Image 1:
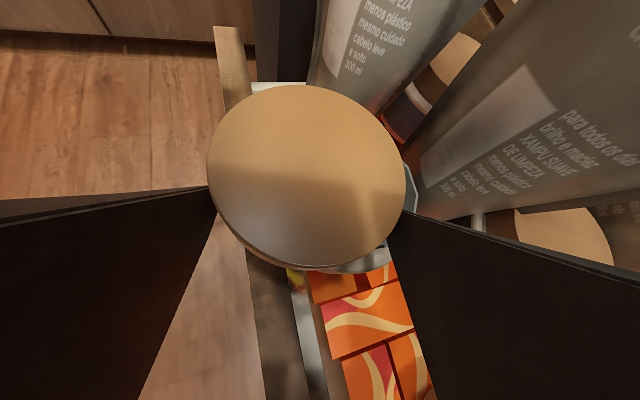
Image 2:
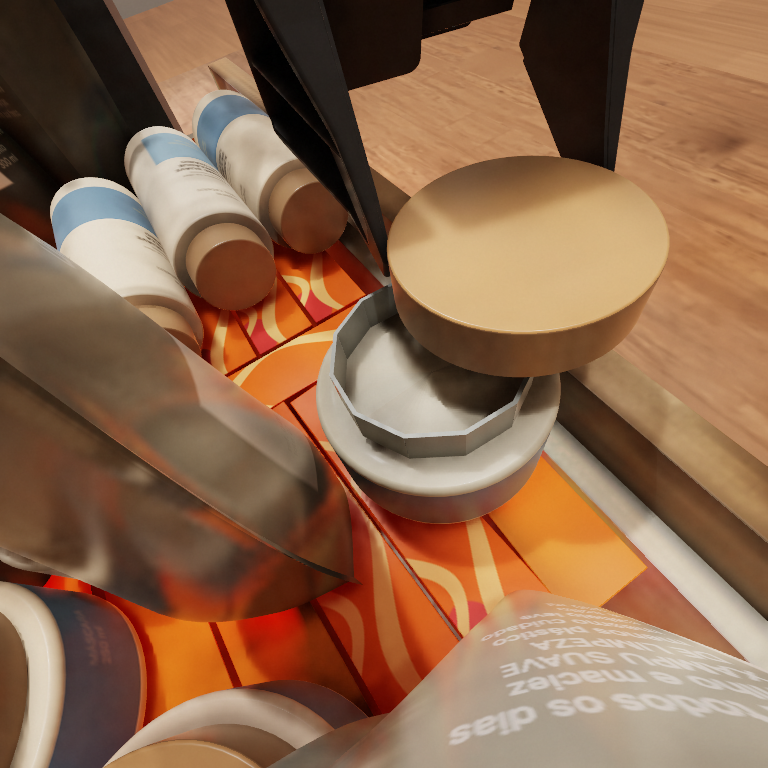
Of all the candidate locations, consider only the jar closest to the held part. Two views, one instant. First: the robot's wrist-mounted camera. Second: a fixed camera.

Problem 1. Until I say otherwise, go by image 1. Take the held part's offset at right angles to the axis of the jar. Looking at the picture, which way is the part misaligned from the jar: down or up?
Down

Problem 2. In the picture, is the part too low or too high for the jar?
It's too low in the picture.

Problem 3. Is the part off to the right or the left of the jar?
It's off to the left.

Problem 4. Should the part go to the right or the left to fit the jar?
It should go to the right.

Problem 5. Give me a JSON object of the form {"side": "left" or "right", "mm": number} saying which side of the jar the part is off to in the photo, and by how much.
{"side": "left", "mm": 32}
